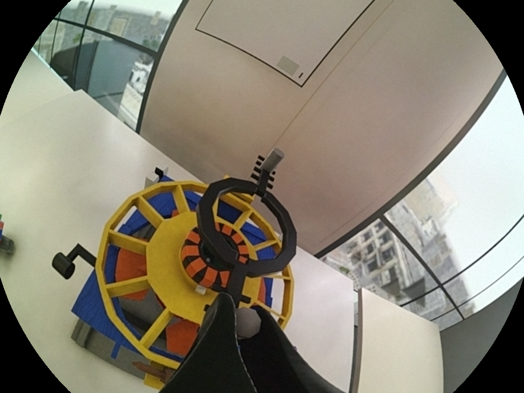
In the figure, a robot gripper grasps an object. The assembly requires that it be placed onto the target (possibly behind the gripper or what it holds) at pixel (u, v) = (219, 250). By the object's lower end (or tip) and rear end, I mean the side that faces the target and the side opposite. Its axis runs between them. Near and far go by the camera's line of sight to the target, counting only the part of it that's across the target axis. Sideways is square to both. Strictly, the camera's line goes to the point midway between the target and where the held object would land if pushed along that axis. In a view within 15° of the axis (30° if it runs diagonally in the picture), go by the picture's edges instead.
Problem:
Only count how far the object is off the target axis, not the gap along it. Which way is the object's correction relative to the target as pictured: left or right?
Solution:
Left

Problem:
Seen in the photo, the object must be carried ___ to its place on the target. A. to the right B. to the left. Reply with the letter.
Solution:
B

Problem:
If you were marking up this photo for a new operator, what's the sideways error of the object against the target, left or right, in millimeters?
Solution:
Right, 3.8 mm

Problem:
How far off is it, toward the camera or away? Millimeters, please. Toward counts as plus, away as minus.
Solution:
-12.8 mm
